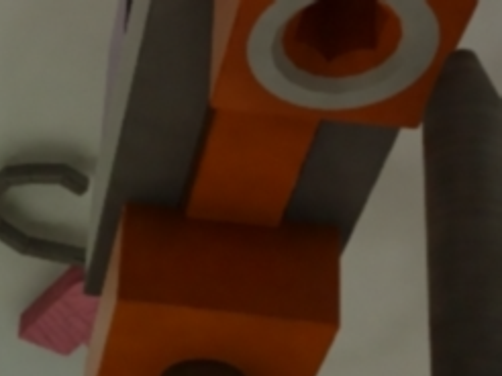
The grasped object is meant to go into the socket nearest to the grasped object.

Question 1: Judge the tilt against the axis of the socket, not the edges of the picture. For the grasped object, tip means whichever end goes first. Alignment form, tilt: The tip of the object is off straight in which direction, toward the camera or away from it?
The tip is off straight by 15° toward the camera.
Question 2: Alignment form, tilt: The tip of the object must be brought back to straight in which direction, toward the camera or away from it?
The tip must be brought back 15° away from the camera.
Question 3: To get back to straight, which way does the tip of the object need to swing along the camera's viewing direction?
Away from the camera
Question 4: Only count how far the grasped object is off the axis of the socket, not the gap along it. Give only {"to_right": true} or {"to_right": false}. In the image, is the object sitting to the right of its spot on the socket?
{"to_right": true}
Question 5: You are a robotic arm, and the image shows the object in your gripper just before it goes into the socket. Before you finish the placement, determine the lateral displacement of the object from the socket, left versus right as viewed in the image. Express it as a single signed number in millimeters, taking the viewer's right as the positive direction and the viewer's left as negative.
+8.9 mm
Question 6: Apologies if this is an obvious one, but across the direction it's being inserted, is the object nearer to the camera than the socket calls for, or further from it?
nearer
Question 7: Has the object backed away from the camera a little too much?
No
